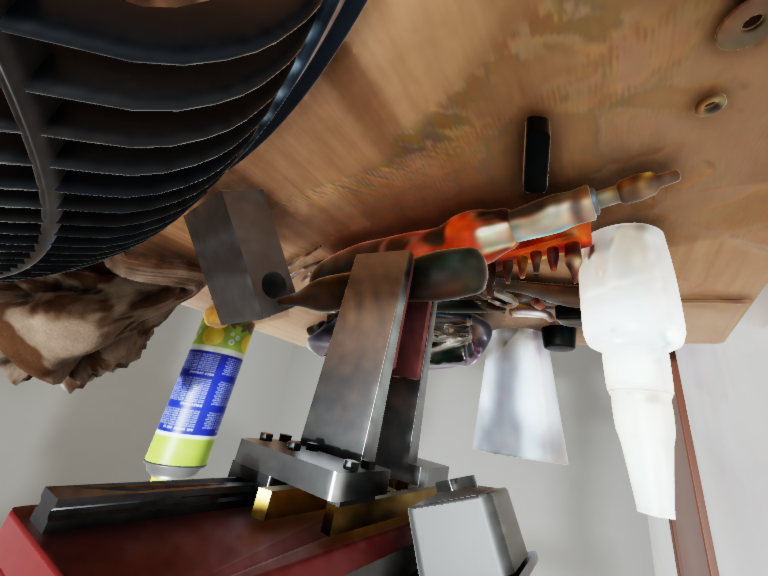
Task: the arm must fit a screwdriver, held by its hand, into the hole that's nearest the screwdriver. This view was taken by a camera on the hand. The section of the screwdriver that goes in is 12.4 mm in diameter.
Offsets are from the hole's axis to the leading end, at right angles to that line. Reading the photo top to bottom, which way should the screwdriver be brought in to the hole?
Toward the top
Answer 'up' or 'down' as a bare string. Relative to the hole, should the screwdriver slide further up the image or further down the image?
up
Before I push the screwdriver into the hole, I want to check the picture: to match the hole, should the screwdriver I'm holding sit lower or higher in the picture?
higher
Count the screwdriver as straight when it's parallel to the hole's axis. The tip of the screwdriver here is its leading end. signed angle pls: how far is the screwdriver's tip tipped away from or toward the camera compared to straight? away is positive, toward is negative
-10°
